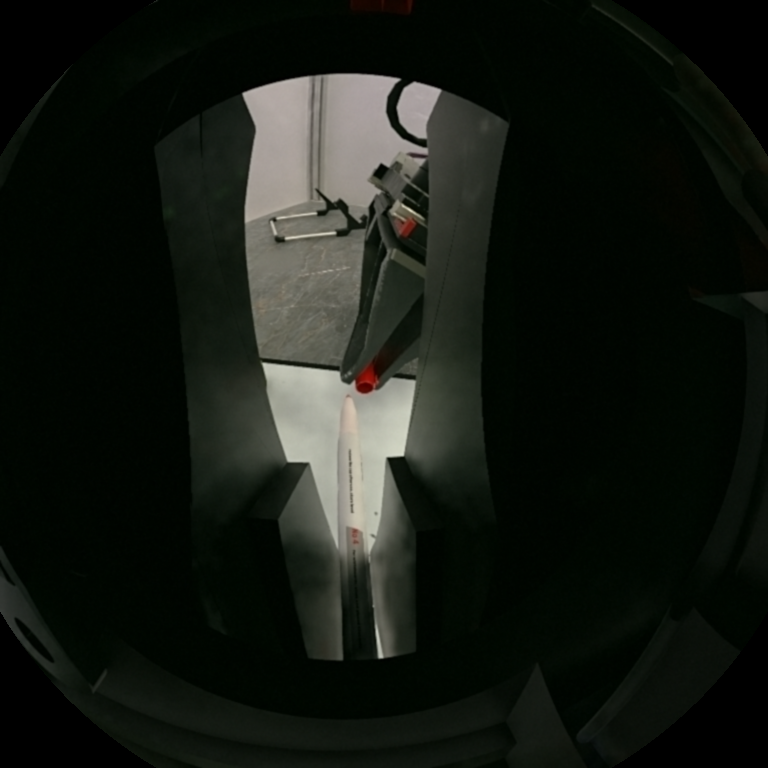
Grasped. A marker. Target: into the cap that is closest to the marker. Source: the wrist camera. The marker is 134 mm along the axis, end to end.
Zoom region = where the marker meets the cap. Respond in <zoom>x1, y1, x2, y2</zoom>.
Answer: <zoom>300, 340, 400, 440</zoom>
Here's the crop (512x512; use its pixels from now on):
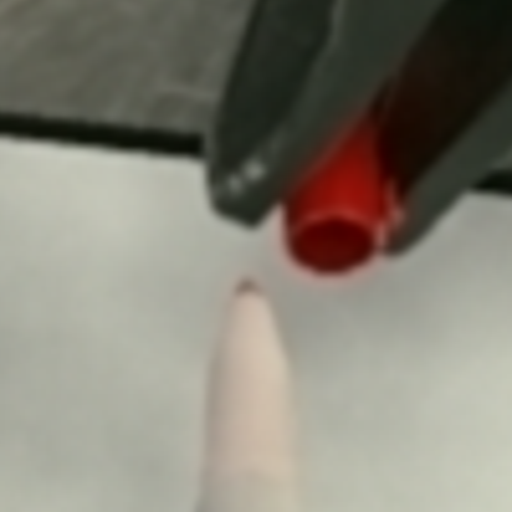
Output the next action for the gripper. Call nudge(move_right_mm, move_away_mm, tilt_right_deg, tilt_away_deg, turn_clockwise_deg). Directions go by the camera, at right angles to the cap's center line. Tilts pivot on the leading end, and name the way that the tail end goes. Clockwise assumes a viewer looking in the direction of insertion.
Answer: nudge(9.1, 2.8, 0, 11, 0)
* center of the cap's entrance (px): x=333, y=245
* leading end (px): x=247, y=283
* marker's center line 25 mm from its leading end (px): x=250, y=453
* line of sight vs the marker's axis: 37°
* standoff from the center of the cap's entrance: 7.3 mm
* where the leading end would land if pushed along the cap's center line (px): x=246, y=231
